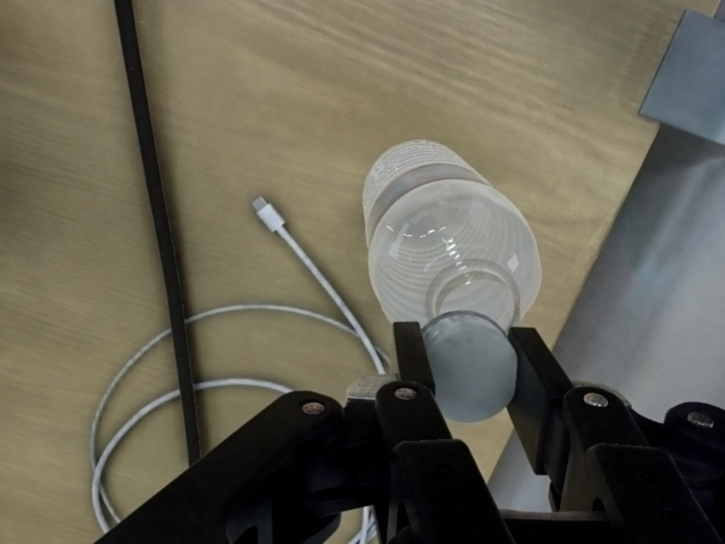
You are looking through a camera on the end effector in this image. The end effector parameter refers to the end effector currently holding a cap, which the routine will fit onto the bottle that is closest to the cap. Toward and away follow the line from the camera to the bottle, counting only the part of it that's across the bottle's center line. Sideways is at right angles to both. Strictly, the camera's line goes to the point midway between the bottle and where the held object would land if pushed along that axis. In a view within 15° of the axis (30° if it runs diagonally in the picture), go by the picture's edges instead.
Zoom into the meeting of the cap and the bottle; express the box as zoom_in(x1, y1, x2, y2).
zoom_in(330, 230, 560, 460)
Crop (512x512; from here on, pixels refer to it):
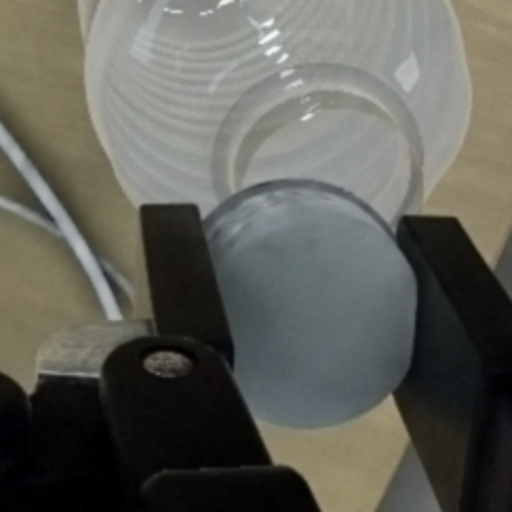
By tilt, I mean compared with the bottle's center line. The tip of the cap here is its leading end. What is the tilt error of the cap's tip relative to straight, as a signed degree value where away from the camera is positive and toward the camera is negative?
+9°
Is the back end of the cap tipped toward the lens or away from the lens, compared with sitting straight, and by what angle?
Toward the lens, 9°
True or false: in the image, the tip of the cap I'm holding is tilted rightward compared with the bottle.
False
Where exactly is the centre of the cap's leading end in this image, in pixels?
(290, 292)
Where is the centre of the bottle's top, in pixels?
(321, 174)
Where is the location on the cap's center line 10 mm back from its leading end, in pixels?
(306, 317)
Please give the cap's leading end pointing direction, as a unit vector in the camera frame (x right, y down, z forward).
[-0.02, -0.15, 0.99]
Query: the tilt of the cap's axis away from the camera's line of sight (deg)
20°
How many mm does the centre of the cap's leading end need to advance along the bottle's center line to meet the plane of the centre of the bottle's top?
28.7 mm
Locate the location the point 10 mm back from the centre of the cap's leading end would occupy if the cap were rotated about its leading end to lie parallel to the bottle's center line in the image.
(305, 332)
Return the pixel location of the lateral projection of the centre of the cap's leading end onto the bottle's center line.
(366, 264)
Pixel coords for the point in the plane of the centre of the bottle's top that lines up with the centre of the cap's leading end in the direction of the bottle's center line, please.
(256, 199)
